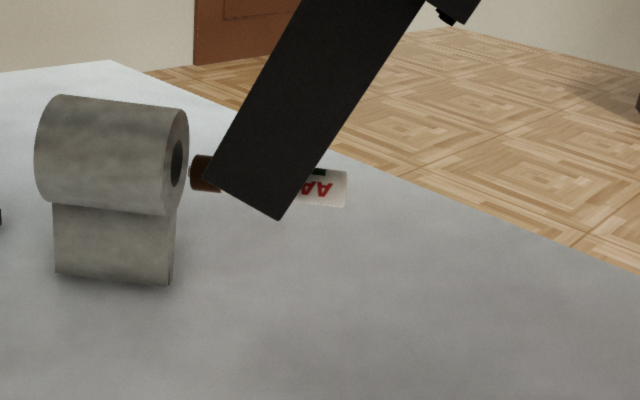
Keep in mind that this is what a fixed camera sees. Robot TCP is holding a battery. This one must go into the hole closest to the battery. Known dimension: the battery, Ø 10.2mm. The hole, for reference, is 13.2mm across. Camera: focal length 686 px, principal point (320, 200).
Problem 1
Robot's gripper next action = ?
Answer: Shift the battery 1.9 mm toward the top of the picture and 2.7 mm toward the viewer. Then guide it straight in.
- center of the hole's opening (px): (176, 163)
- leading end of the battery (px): (189, 171)
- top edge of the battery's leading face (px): (190, 154)
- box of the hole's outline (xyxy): [170, 139, 182, 186]
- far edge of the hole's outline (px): (182, 164)
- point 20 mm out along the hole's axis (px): (248, 172)
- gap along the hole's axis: 3.1 mm
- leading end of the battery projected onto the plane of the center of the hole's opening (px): (178, 170)
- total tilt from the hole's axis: 1°
